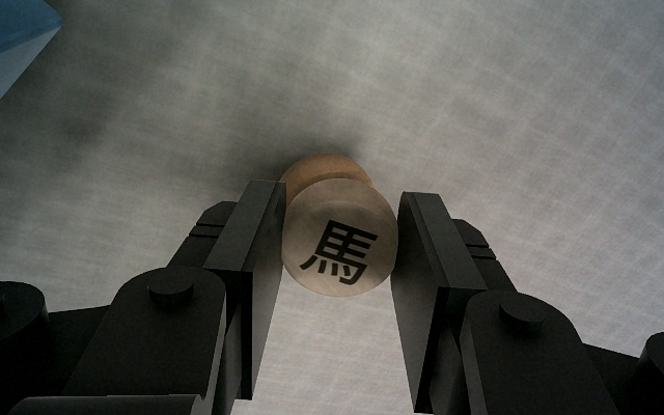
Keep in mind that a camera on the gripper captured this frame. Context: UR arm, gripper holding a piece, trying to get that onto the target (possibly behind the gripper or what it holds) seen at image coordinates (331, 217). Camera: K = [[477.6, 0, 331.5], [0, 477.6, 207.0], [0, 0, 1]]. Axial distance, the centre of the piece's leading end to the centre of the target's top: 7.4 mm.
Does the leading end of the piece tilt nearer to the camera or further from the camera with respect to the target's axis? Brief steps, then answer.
Leading end at (339,225)
10 mm back along its center line: (338,252)
If it were straight, that would be at (351,253)
The difference has a component of 4.4 px nearer to the camera
At about 3.73 px/mm, that's 4.4 / 3.73 = 1.2 mm
Its tail end leans asin(1.2 / 10) = 7° that way, so its leading end points further from the camera
Answer: Further
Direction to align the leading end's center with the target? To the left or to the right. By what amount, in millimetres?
Left, 1.2 mm
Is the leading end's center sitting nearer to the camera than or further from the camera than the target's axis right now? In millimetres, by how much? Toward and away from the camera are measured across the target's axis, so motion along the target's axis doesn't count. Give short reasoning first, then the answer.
Leading end at (339,225), target at (331,217)
Gap along the axis ≈ 7.4 mm
Pushed straight on, it lands at (332,207)
Its miss has a component of 8.4 px nearer to the camera
Scale that way ≈ 3.44 px/mm
Offset = 8.4 / 3.44 = 2.4 mm
Answer: Nearer, 2.4 mm
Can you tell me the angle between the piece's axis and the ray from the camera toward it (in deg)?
33°
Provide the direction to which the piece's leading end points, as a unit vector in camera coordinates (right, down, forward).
[0.03, -0.51, 0.86]
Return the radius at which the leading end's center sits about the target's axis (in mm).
2.7 mm
